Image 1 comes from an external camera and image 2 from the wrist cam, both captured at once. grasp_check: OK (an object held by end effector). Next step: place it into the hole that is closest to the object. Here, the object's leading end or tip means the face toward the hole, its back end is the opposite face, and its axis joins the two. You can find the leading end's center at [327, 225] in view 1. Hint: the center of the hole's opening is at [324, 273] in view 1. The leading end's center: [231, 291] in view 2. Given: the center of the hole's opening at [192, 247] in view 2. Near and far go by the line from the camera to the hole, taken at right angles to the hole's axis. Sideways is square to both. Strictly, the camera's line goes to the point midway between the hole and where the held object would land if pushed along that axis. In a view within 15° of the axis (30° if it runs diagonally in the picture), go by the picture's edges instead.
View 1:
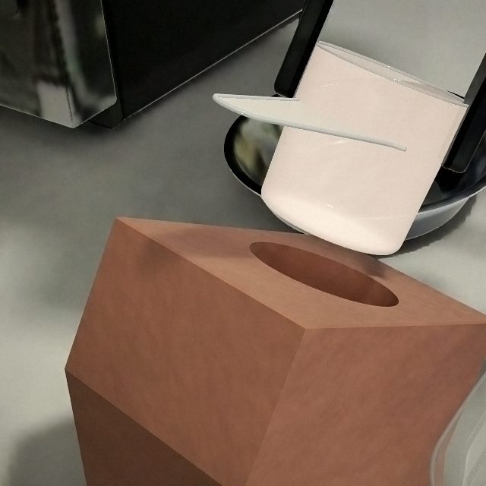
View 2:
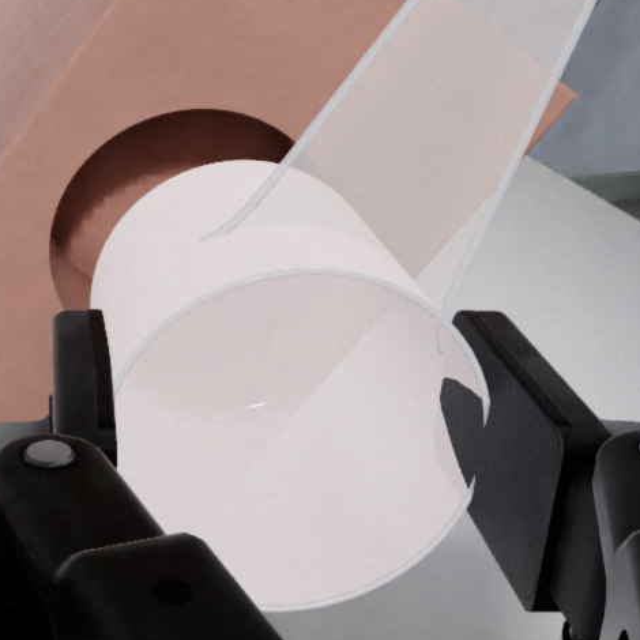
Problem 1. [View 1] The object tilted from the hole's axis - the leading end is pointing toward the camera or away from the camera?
Away

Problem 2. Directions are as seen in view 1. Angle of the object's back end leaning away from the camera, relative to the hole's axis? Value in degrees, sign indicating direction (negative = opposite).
-2
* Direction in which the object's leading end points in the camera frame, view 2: [-0.04, -0.43, 0.90]
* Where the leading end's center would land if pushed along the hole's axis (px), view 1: [311, 267]
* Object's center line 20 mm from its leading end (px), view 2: [254, 349]
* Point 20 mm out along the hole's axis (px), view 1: [348, 210]
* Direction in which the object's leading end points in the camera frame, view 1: [-0.37, 0.90, 0.25]
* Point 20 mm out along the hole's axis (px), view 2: [214, 302]
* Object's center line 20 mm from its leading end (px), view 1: [354, 163]
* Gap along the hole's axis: 13.4 mm

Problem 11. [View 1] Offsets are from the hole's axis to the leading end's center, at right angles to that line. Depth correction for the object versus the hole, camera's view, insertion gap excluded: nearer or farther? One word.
nearer

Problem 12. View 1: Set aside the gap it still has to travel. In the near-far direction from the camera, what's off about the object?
It's too far from the camera.
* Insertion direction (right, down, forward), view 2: [-0.08, -0.47, 0.88]

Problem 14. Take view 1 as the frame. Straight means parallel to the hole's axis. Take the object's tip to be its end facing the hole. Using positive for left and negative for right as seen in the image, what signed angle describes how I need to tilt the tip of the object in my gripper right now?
-2°

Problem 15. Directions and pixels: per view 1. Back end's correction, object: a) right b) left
b
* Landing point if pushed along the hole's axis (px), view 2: [216, 255]

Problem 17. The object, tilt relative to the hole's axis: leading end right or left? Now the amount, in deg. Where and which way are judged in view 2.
Right, 1°
